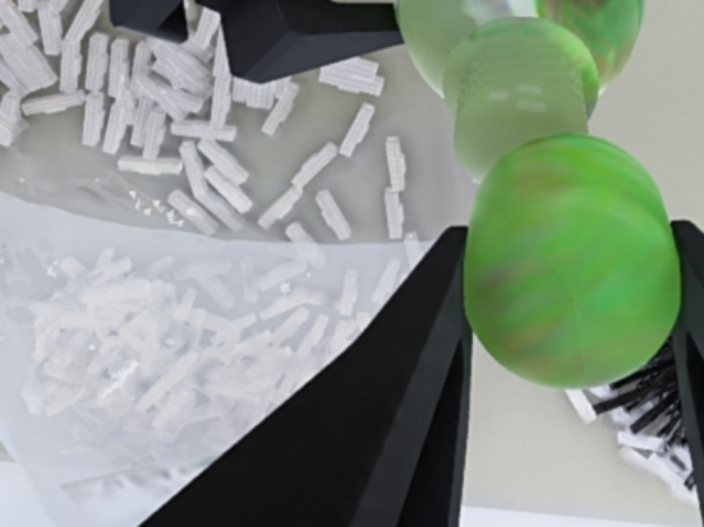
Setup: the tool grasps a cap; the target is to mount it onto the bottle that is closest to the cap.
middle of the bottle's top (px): [521, 141]
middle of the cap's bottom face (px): [567, 221]
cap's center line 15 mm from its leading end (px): [570, 276]
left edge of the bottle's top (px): [452, 143]
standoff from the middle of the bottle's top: 20.0 mm
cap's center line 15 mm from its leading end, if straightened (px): [572, 298]
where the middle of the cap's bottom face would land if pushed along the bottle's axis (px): [562, 144]
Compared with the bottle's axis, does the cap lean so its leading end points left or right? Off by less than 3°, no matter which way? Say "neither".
neither
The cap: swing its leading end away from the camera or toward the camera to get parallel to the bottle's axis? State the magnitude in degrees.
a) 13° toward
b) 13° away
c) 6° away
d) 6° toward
a
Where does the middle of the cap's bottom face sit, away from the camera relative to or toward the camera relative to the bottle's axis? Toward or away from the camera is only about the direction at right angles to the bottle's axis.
away
